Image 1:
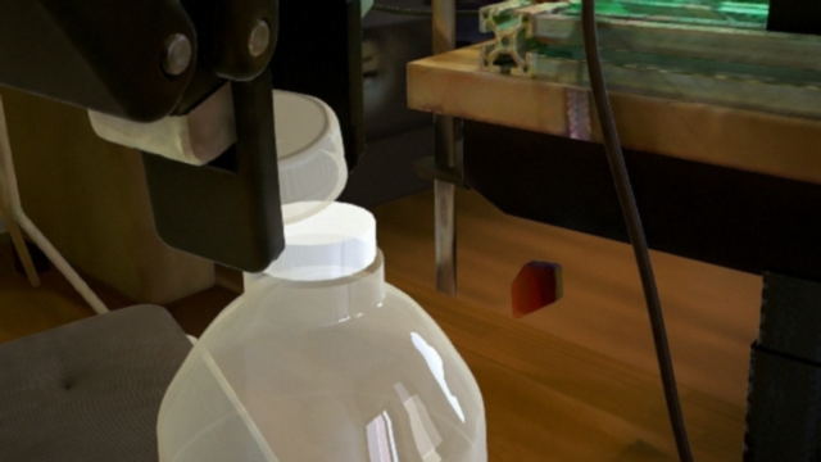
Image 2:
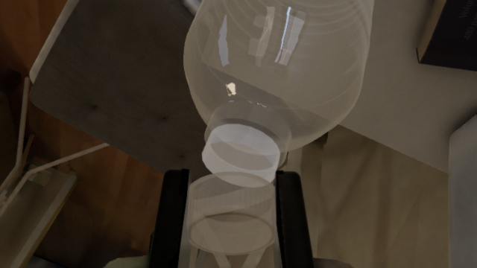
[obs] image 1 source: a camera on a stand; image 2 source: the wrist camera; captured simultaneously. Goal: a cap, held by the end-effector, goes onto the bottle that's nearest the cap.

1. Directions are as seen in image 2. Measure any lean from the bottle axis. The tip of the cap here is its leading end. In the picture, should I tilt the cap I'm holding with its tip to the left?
No

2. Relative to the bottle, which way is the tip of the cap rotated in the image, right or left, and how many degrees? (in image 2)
Left, 15 degrees

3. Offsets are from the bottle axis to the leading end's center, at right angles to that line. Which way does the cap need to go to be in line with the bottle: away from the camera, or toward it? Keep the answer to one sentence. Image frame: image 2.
It needs to go toward the camera.

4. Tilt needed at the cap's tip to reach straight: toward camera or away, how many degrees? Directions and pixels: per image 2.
Toward, 7°

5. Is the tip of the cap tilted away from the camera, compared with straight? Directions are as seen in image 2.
Yes
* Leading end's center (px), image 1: [268, 181]
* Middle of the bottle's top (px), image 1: [312, 221]
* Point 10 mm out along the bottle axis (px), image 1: [310, 166]
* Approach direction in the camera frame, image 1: [0.00, 0.93, 0.36]
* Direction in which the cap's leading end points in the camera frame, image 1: [0.05, 0.79, 0.61]
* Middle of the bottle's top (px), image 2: [237, 166]
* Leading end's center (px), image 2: [231, 199]
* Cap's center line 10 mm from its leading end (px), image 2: [231, 230]
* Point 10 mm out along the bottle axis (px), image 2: [227, 196]
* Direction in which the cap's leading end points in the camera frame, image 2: [0.00, -0.74, 0.67]
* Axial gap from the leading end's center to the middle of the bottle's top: 6 mm
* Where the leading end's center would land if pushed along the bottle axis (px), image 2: [237, 182]
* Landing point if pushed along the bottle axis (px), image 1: [270, 214]

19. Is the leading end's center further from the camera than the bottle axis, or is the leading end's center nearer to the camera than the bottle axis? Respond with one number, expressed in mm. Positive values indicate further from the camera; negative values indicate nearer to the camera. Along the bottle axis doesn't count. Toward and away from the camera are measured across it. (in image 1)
4

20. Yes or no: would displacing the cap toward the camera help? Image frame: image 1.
Yes
